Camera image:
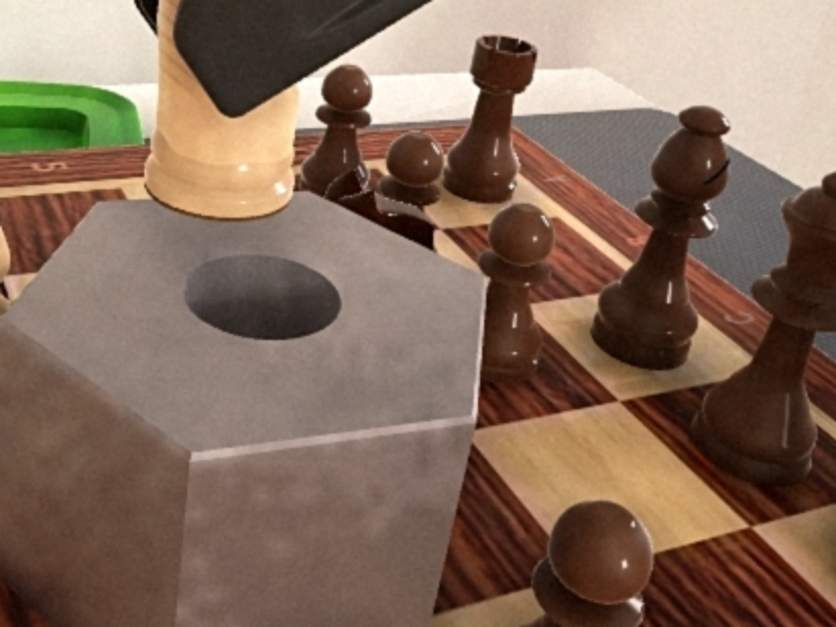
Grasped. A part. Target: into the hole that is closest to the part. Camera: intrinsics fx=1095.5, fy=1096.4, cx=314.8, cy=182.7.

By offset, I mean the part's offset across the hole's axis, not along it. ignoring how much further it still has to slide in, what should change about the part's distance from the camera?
make it closer

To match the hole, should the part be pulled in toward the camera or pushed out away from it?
Pulled in

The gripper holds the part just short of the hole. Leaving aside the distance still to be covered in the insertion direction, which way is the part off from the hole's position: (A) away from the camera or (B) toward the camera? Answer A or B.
A

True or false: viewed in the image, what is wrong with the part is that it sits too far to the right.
False

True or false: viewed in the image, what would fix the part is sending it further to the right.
True

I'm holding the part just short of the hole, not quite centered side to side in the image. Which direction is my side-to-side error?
Leftward.

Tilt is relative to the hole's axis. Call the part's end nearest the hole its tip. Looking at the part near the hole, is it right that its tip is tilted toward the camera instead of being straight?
Yes

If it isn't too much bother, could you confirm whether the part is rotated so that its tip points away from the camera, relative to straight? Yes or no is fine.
No

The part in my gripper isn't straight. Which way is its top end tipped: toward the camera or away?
Away from the camera.
